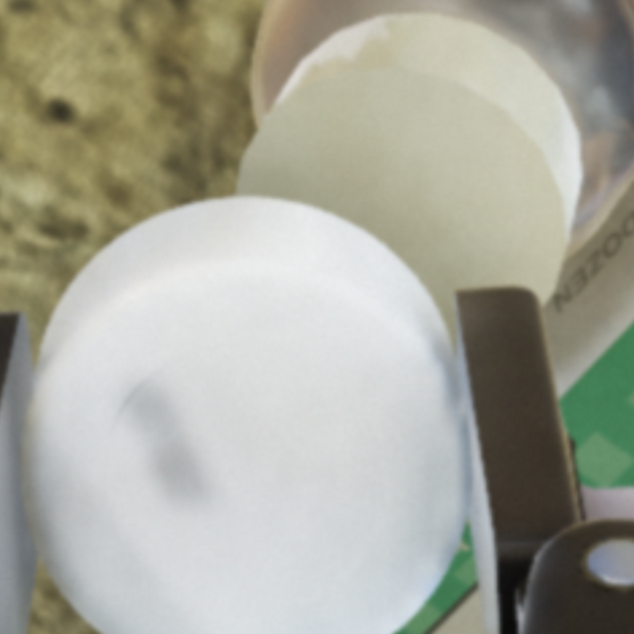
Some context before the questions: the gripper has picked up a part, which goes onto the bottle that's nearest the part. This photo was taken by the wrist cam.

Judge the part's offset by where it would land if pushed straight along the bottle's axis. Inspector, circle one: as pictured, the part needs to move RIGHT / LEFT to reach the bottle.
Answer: Right

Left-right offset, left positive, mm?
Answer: 6 mm

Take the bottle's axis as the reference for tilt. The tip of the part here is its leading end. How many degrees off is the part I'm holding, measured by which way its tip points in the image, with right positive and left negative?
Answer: -9°

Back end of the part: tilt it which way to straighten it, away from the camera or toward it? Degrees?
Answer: Away from the camera, 17°

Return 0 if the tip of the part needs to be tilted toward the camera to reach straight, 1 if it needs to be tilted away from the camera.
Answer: 0

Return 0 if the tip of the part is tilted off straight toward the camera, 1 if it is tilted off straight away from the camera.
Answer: 1

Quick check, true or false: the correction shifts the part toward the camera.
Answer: True

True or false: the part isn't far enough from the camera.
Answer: False

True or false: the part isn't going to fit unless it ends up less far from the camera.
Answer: True
